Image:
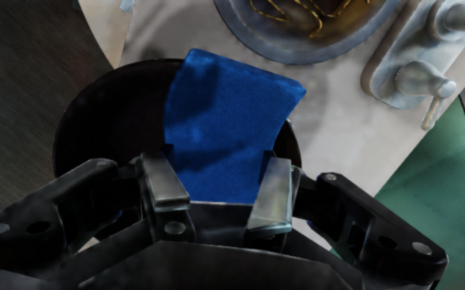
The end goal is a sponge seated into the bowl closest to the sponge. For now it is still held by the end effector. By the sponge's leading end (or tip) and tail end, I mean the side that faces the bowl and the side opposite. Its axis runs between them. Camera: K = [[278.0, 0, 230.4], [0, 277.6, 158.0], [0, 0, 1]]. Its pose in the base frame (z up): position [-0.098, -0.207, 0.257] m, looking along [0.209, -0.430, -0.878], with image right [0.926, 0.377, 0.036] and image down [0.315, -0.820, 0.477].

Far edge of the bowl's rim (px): (173, 267)
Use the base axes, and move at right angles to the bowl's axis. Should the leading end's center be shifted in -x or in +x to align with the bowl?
-x
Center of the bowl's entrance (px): (180, 185)
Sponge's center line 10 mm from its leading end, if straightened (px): (219, 157)
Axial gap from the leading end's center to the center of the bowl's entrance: 0.0063 m
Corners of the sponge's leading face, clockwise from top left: (175, 44), (302, 73), (250, 222), (156, 209)
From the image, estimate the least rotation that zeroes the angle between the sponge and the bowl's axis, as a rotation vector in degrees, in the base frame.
[-2, -1, 0]
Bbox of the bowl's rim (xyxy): [55, 62, 298, 267]
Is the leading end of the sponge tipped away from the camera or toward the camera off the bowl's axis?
Toward
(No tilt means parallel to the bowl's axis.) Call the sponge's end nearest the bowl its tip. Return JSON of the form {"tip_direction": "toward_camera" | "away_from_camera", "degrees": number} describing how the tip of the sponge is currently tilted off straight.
{"tip_direction": "toward_camera", "degrees": 2}
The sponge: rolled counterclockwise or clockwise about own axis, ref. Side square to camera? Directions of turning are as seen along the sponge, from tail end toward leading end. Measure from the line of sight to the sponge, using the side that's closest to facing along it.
Clockwise
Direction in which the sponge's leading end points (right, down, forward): [-0.03, -0.51, 0.86]
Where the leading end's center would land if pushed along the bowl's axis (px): (219, 145)
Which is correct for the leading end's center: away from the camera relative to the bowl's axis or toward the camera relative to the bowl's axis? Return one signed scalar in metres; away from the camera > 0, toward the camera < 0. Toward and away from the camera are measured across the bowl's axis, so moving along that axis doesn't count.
-0.0347
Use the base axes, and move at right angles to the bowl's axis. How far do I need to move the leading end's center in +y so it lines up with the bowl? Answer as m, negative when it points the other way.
-0.0389
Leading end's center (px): (219, 150)
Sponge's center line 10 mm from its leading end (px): (219, 158)
